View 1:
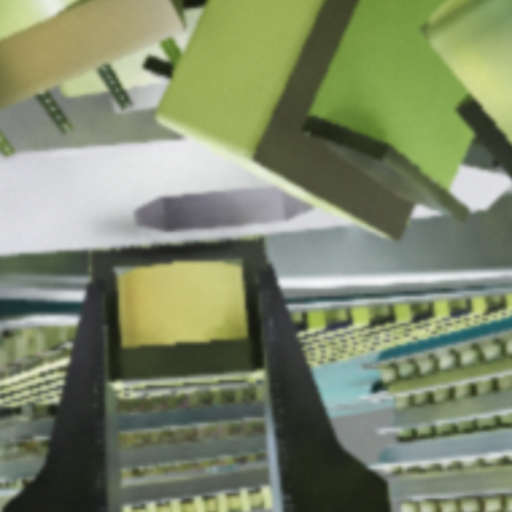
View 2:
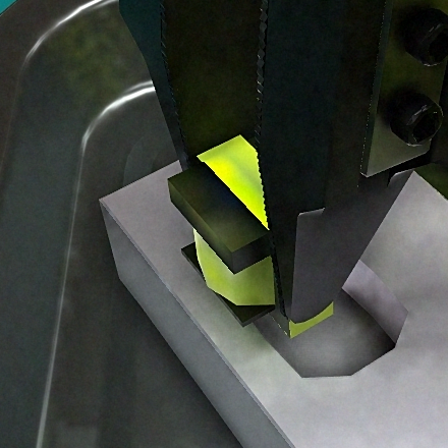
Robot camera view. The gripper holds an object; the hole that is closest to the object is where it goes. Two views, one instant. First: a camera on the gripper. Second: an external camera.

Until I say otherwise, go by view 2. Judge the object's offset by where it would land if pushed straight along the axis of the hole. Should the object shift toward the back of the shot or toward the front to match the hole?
Toward the front

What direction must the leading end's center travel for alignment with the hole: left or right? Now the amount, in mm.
8.1 mm right

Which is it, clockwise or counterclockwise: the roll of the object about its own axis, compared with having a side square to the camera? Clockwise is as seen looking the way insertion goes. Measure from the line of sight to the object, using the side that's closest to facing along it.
counterclockwise

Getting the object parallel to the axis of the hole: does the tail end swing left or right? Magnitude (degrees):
1 deg left

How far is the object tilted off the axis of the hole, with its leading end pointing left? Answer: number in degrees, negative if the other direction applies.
1
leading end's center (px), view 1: (178, 250)
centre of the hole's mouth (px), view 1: (226, 210)
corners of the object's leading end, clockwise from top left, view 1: (89, 249), (265, 236), (262, 249), (95, 261)
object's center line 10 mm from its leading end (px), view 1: (183, 319)
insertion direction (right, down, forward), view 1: [-0.10, -0.92, 0.38]
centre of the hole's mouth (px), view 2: (320, 304)
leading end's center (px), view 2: (264, 273)
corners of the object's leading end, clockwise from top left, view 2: (202, 236), (242, 215), (333, 313), (290, 338)
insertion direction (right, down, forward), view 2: [0.06, 0.71, 0.70]
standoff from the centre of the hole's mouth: 3.9 mm
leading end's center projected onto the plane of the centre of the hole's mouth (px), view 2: (266, 289)
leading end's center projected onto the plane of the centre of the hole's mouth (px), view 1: (175, 223)
